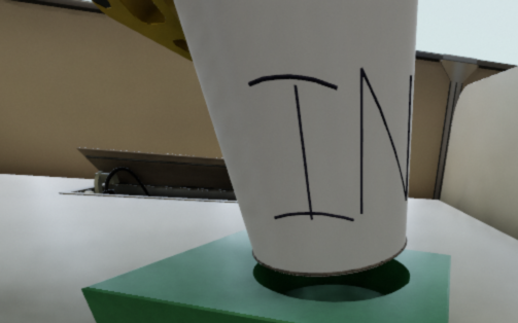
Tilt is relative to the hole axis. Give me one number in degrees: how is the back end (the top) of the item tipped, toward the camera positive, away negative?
+5°
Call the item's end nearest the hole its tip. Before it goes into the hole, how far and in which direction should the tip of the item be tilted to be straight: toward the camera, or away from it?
5° toward the camera
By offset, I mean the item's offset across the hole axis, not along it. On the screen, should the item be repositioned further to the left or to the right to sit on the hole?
It should be repositioned further to the right.
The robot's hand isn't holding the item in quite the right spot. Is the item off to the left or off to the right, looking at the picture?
It's off to the left.
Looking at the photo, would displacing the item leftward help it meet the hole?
No
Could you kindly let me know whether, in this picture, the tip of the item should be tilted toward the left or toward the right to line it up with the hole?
The tip should be tilted toward the left.
